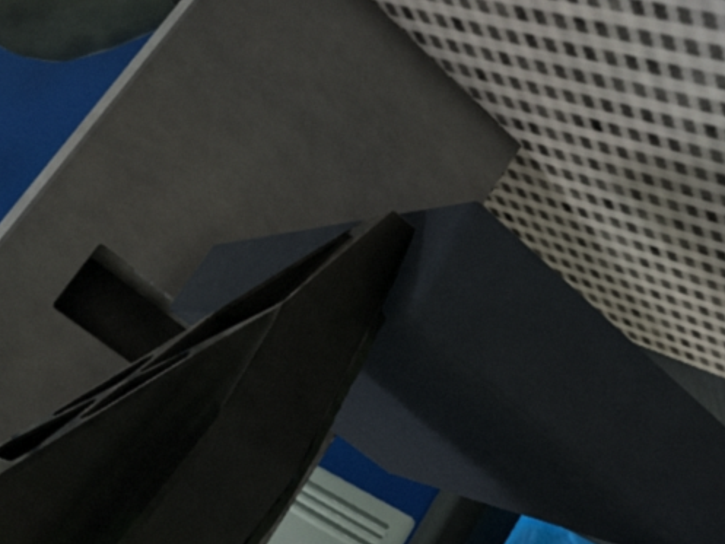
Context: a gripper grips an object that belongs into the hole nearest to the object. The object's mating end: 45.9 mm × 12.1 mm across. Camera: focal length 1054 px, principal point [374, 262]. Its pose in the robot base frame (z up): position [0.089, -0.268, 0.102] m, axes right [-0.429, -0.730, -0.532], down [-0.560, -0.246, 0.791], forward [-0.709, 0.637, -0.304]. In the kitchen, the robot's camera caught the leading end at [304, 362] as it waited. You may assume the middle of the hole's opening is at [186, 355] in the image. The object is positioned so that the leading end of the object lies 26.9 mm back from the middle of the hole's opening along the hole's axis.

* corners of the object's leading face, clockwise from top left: [213, 242], [428, 410], [389, 474], [166, 308]
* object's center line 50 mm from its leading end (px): [480, 390]
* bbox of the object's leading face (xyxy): [166, 242, 428, 474]
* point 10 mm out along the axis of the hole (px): [204, 358]
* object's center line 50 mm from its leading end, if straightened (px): [483, 387]
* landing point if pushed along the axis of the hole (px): [243, 354]

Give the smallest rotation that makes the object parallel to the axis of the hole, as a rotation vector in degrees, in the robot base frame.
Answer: [1, 0, 0]

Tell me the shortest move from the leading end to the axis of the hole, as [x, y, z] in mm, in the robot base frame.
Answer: [7.6, 3.8, 6.2]

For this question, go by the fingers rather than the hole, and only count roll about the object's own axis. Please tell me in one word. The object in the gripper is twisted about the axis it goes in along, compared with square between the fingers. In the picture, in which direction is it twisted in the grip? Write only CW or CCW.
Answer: CCW

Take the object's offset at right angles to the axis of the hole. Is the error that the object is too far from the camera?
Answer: Yes

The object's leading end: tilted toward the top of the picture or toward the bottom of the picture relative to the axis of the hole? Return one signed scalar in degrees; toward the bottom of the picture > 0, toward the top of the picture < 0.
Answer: 0

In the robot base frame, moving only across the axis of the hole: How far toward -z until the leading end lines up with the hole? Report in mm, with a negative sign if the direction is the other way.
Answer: -6.2

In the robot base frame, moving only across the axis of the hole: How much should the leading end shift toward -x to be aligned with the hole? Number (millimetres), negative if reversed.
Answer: -7.6
